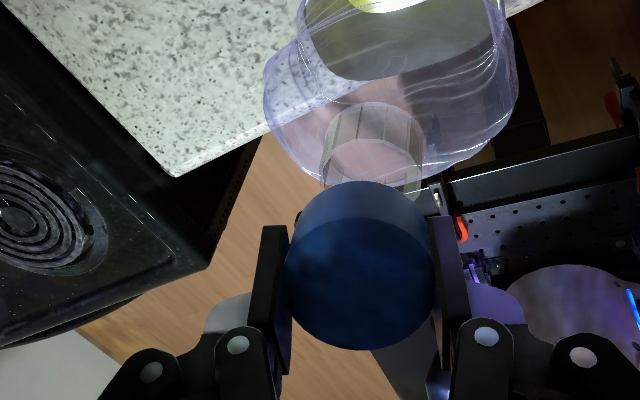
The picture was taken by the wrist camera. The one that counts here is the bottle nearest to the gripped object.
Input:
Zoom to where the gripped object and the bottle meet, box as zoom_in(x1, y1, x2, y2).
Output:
zoom_in(240, 130, 500, 390)
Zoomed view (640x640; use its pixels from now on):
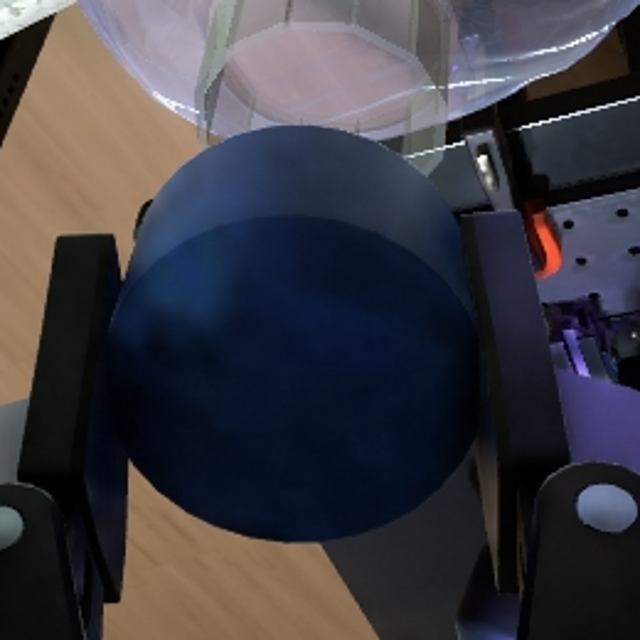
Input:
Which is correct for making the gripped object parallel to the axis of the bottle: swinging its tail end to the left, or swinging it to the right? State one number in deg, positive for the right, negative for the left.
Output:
-2
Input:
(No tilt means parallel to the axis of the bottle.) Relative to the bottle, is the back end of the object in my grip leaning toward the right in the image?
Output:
Yes
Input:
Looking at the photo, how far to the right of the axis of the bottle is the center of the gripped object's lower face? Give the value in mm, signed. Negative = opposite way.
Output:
0.1
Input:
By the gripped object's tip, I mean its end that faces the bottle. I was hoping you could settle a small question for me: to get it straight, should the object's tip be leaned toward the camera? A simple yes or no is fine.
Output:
Yes
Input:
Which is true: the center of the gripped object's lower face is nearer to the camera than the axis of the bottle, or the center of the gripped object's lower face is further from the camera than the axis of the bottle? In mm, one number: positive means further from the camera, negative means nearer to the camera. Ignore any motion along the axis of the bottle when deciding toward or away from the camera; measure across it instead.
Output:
0.3
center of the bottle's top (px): (318, 124)
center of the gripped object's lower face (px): (299, 274)
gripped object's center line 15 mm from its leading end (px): (295, 337)
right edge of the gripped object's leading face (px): (466, 295)
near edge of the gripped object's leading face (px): (318, 120)
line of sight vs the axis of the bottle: 39°
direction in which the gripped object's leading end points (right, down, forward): [0.09, -0.42, 0.90]
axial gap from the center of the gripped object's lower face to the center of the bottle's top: 29.5 mm
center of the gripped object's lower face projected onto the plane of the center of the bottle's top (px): (319, 126)
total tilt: 17°
